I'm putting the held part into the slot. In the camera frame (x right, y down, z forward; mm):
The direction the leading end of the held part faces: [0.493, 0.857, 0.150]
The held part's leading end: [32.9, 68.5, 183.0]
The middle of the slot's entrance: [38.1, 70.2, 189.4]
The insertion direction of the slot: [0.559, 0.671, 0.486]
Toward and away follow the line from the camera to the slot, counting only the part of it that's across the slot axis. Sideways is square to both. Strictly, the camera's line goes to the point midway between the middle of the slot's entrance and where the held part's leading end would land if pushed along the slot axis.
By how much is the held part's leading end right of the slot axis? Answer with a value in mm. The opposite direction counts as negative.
-3

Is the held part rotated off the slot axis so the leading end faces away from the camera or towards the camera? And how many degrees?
towards, 18.9°

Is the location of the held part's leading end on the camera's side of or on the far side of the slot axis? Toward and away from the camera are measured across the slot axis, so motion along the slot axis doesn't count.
camera's side
